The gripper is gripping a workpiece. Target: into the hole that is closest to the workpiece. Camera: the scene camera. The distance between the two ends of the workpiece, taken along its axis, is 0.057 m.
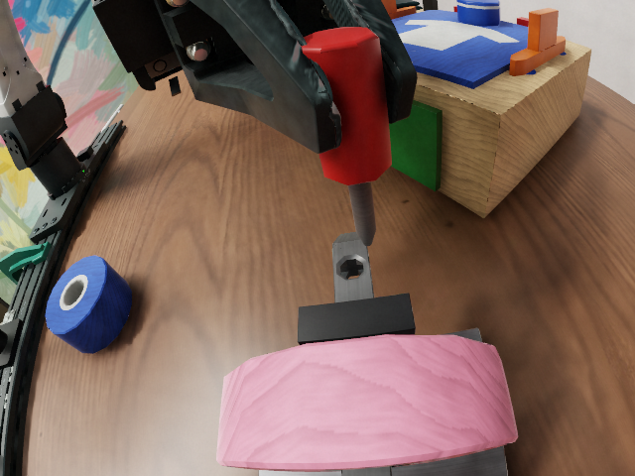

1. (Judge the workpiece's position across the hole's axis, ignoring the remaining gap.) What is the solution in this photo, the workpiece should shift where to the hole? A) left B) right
A

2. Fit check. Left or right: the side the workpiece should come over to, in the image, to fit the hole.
Left

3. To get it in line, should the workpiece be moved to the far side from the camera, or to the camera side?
To the camera side, 2 mm.
